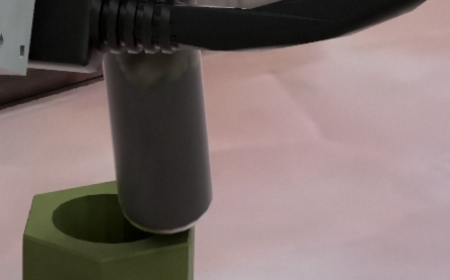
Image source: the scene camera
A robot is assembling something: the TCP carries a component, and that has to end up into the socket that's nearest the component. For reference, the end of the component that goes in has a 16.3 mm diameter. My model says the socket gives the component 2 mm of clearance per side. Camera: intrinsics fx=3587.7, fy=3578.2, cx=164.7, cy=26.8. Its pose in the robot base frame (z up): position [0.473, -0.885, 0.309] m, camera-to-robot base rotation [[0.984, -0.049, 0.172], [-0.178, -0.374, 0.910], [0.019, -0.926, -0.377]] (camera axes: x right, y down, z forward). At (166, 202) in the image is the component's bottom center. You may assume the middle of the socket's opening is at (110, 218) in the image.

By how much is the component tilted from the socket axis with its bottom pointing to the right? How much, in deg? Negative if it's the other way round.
5

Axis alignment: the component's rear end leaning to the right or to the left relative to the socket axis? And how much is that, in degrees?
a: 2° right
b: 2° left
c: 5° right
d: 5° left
d

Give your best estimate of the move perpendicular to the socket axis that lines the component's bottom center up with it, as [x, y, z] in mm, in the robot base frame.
[-9.0, 4.9, 0.0]

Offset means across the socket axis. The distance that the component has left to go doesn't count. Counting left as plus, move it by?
9.7 mm

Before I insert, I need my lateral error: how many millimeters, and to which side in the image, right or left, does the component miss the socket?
9.7 mm, right

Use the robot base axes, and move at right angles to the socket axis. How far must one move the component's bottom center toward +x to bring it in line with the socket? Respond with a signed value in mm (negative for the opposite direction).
-9.0

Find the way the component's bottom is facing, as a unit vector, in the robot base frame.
[0.15, 0.31, -0.94]

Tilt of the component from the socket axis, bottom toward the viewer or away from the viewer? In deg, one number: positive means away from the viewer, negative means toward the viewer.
20

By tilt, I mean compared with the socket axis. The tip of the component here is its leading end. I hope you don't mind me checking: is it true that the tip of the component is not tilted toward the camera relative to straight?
Yes

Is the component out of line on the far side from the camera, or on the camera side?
On the camera side, 3.2 mm.

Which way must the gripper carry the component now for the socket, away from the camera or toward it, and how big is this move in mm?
Away from the camera, 3.2 mm.

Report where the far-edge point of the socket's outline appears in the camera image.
(110, 193)

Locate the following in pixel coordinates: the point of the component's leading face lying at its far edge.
(165, 169)

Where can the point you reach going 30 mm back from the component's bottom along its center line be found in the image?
(153, 74)

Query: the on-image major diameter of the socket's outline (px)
117 px

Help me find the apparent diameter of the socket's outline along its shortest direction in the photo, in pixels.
50 px

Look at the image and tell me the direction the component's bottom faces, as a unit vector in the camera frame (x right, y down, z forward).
[0.07, 0.74, 0.67]

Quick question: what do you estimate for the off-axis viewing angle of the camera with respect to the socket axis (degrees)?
65°

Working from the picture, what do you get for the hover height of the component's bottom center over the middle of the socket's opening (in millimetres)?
4.8 mm

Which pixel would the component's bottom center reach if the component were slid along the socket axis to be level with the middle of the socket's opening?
(166, 227)

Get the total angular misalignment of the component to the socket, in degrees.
20°

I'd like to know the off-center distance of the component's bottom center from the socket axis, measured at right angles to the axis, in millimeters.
10.3 mm
